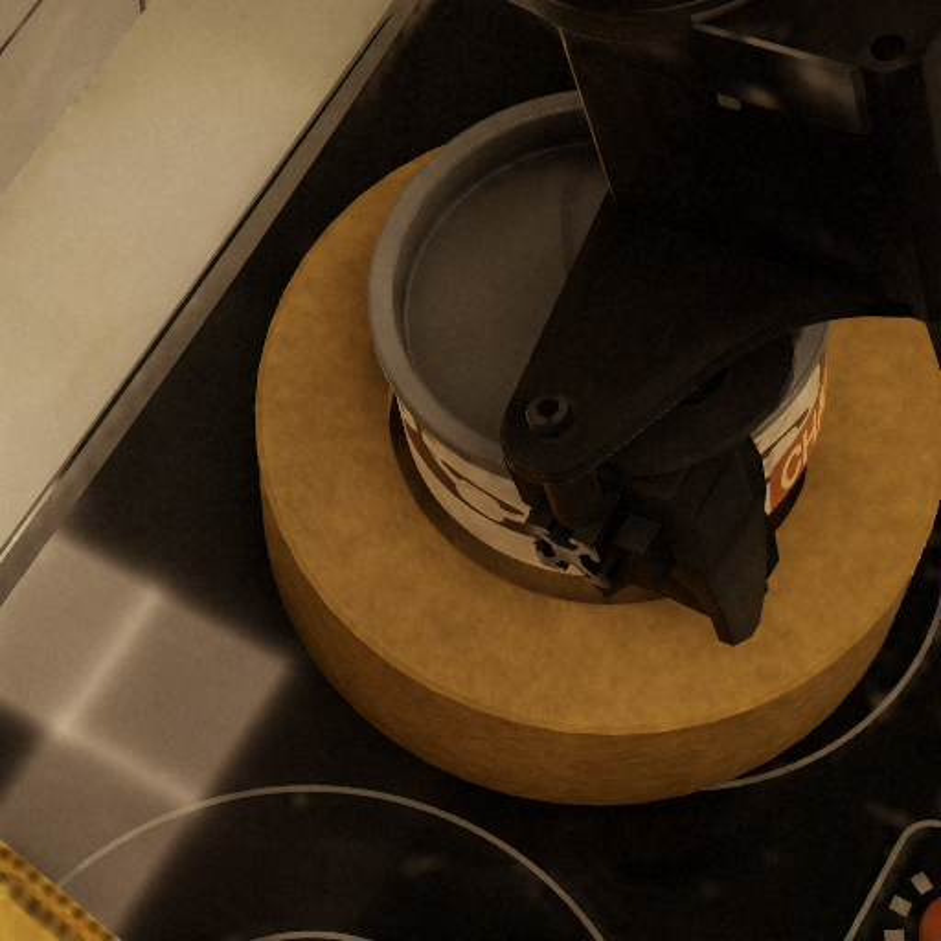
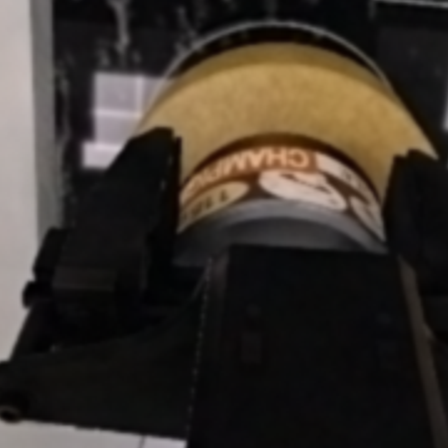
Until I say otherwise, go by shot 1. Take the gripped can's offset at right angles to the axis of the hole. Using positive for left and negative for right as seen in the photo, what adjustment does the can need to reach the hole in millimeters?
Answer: +1.0 mm
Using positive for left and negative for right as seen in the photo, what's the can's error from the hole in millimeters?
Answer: -1.0 mm
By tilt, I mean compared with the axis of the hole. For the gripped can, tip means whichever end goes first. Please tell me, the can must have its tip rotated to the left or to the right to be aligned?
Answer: To the left.
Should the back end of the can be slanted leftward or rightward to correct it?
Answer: It should be slanted rightward.
